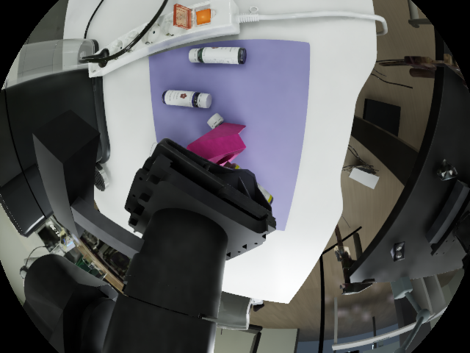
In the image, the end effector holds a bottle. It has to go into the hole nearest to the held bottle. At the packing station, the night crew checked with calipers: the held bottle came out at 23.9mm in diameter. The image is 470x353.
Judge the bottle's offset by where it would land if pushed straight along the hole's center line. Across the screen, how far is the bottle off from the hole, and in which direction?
5.3 mm to the left

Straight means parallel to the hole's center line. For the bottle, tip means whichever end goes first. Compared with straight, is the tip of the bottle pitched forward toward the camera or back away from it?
The tip is pitched forward toward the camera.

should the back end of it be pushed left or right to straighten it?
left

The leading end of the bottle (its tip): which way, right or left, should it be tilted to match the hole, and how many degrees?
Right, 20°

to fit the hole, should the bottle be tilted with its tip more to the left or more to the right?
right
